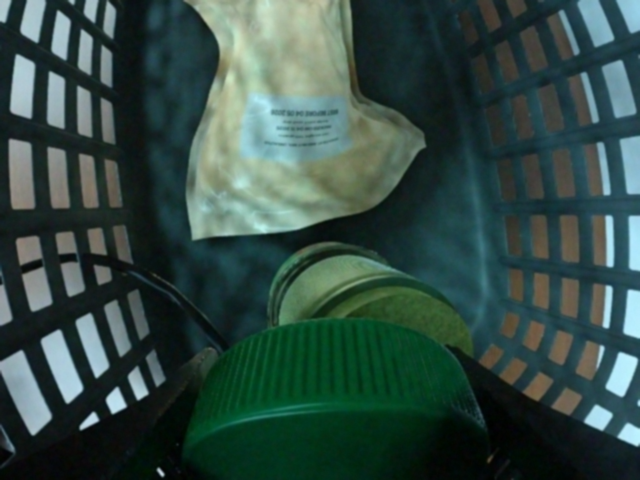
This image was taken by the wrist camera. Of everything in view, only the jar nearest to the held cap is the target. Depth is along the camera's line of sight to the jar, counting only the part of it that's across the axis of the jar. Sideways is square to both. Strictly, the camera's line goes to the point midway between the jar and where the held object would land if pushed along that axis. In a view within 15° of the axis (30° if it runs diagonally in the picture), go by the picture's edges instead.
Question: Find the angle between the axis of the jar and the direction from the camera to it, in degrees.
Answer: 37.1°
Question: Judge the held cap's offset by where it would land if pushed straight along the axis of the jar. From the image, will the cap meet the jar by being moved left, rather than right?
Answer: No
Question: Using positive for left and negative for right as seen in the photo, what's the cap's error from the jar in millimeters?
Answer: +19.6 mm
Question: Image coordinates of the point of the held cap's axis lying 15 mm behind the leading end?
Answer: (336, 473)
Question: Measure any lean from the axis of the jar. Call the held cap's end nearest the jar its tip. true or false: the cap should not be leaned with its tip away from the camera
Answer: false
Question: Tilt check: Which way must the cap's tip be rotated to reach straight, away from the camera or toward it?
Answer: The tip must be rotated 13.0° away from the camera.
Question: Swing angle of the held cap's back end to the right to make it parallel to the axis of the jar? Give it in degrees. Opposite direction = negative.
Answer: 16.0
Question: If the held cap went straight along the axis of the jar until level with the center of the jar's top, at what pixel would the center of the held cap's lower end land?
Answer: (323, 387)
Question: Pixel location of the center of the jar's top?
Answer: (396, 384)
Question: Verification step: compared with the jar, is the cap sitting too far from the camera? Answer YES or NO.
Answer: NO
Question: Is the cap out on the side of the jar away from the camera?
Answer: No
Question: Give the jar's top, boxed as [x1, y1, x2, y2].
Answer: [301, 293, 475, 454]
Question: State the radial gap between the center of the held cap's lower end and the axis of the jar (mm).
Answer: 23.0 mm
